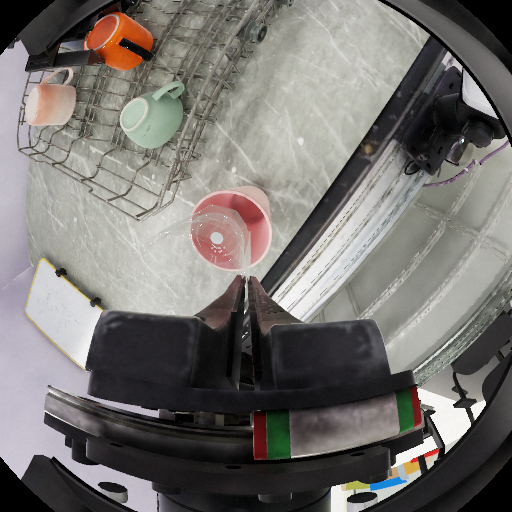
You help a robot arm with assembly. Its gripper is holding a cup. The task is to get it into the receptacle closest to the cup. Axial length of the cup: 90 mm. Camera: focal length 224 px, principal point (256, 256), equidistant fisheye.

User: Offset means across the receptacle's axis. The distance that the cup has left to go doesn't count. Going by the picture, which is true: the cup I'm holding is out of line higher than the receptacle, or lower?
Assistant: lower
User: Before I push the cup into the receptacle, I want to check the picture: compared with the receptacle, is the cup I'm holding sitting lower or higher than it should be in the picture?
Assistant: lower
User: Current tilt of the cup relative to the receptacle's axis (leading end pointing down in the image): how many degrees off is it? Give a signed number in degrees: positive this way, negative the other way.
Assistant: -2
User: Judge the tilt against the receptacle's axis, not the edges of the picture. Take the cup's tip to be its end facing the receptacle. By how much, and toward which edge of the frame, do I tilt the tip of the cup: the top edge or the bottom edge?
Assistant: 2° toward the bottom edge
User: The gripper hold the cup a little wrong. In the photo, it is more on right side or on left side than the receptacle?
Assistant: Left side
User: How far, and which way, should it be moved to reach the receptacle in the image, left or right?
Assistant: 9.7 mm right
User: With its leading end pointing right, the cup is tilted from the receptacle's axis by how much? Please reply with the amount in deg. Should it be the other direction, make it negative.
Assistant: -3
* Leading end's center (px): (218, 235)
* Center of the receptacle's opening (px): (228, 233)
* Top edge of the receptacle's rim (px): (226, 192)
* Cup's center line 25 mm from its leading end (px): (211, 246)
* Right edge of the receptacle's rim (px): (269, 235)
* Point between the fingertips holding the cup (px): (246, 273)
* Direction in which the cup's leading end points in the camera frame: [0.08, -0.47, 0.88]
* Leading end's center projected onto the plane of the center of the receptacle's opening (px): (219, 234)
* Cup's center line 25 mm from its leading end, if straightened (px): (210, 245)
